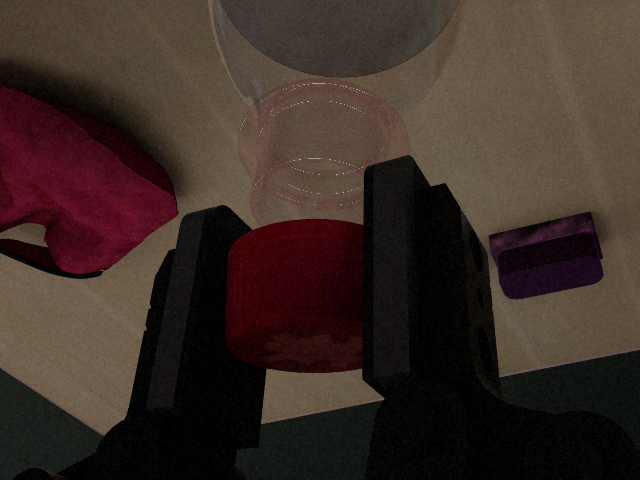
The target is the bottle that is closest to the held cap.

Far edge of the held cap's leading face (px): [310, 290]
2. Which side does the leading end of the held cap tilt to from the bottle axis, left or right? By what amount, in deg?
4° left
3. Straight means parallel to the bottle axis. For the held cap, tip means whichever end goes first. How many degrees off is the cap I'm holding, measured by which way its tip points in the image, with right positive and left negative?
-4°
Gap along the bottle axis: 11 mm
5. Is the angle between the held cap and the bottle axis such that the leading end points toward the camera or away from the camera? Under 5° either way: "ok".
Toward
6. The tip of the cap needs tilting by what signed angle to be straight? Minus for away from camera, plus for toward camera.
-15°
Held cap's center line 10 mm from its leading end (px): [315, 313]
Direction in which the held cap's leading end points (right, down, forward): [0.00, -0.90, 0.44]
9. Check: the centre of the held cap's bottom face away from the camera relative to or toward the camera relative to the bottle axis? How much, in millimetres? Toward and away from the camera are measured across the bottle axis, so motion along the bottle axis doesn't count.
0 mm
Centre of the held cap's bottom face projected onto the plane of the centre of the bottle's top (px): [319, 209]
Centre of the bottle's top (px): [318, 208]
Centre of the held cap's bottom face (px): [315, 258]
